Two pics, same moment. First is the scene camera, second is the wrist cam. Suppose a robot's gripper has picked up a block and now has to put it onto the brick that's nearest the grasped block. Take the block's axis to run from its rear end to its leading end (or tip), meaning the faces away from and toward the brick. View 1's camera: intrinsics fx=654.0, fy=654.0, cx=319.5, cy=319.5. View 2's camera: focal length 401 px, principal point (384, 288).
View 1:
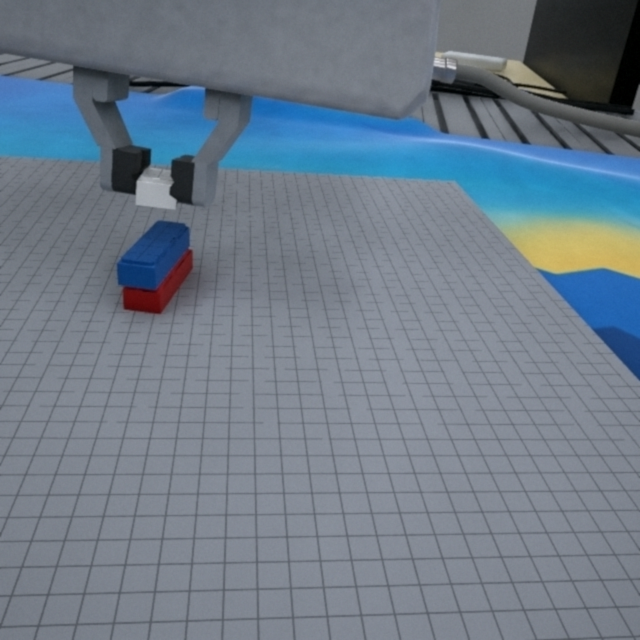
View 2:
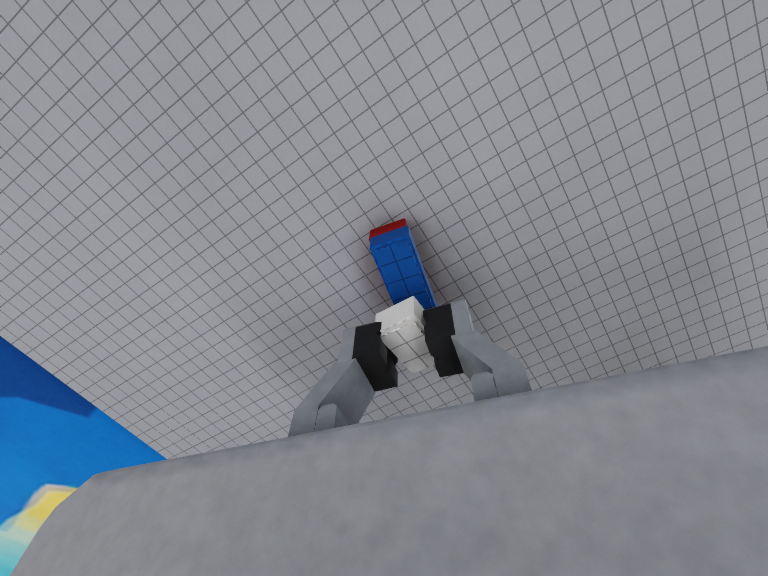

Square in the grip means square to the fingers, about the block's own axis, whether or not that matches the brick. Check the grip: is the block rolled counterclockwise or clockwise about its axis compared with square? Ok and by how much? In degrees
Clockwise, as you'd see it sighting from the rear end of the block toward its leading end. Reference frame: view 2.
14.3° counterclockwise
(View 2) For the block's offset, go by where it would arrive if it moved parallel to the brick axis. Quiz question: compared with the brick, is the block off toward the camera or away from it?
Away from it
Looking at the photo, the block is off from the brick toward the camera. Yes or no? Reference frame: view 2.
No
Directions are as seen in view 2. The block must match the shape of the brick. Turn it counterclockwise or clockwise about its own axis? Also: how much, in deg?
13.0° clockwise
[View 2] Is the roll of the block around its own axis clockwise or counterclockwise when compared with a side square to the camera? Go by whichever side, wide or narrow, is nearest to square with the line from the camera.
counterclockwise
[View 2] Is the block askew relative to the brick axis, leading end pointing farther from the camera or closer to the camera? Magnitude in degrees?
8.1° closer
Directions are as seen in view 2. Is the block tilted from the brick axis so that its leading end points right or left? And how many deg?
0.9° right
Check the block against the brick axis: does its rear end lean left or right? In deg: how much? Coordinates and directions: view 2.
0.9° left
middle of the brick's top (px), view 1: (155, 239)
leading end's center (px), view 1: (158, 201)
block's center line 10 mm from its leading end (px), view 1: (160, 177)
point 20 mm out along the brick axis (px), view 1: (153, 193)
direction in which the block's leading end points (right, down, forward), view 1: [-0.15, 0.92, 0.36]
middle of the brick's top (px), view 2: (409, 296)
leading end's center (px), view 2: (411, 326)
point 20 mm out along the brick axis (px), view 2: (411, 325)
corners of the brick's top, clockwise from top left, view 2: (372, 251), (407, 239), (443, 335), (411, 344)
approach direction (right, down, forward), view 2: [0.02, -0.49, 0.87]
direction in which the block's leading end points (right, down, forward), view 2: [0.03, -0.61, 0.79]
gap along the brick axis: 1.6 cm
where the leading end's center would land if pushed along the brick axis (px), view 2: (410, 302)
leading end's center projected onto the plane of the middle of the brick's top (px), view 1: (159, 236)
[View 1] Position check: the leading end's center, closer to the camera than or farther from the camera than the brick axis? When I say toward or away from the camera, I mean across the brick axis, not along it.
farther
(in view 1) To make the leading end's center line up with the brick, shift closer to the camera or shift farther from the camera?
closer
